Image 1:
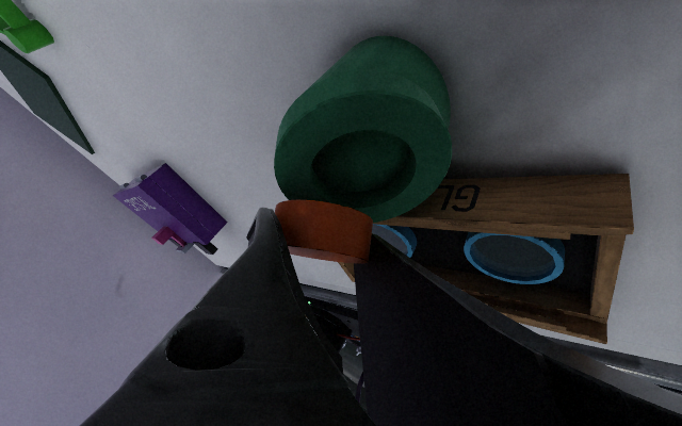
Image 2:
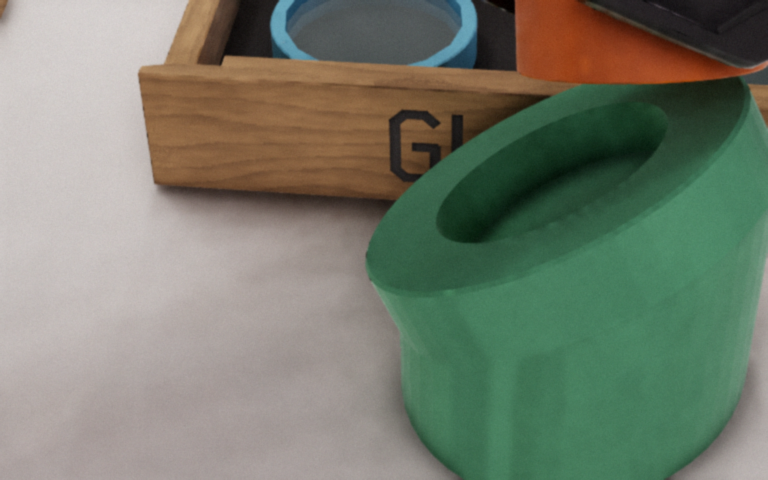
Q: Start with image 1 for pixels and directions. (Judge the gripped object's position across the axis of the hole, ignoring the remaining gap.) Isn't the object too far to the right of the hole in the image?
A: No

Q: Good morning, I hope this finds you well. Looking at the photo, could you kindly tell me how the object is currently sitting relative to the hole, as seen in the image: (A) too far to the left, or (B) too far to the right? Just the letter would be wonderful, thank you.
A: A

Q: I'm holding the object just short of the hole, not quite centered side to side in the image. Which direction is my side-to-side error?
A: Leftward.

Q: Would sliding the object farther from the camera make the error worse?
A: Yes

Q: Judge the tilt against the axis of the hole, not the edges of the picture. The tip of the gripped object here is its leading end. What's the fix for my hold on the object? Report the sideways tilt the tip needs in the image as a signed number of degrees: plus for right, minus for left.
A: -12.8°

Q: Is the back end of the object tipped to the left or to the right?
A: left

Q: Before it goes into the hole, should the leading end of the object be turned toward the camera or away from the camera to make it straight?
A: away

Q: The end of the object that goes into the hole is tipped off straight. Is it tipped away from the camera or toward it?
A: toward
